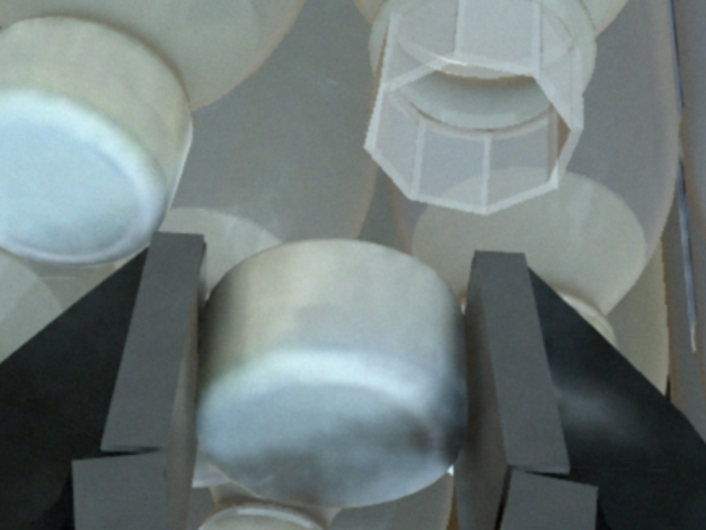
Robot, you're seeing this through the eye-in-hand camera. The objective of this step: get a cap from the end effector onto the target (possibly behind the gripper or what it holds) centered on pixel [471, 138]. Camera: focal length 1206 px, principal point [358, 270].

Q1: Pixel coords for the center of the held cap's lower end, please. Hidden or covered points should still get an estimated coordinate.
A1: [333, 323]
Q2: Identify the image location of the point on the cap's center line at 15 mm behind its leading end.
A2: [330, 424]
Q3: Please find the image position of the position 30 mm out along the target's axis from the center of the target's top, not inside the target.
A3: [458, 327]
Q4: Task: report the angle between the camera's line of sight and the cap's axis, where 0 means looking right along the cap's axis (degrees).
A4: 52°
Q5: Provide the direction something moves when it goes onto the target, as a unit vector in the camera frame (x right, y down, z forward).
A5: [0.11, -0.75, 0.66]
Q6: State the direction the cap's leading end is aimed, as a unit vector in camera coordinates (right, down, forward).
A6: [0.01, -0.76, 0.65]
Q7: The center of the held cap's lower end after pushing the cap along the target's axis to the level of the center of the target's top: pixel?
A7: [350, 220]
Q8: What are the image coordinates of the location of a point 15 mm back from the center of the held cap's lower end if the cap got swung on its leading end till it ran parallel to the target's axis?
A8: [318, 423]
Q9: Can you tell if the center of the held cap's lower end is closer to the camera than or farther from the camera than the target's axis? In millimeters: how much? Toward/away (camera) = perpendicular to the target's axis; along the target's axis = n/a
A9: farther, 17.2 mm
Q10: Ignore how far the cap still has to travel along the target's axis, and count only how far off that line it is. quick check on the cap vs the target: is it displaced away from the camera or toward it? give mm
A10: away from the camera, 17.2 mm
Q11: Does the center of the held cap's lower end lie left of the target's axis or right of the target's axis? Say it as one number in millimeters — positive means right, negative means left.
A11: -14.2
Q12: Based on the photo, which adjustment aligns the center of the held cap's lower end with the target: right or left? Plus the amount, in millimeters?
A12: right, 14.2 mm
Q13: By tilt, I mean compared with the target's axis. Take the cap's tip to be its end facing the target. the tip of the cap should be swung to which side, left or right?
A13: right
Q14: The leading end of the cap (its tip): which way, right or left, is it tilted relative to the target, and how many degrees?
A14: Left, 6°
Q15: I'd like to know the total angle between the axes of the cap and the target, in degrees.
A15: 6°
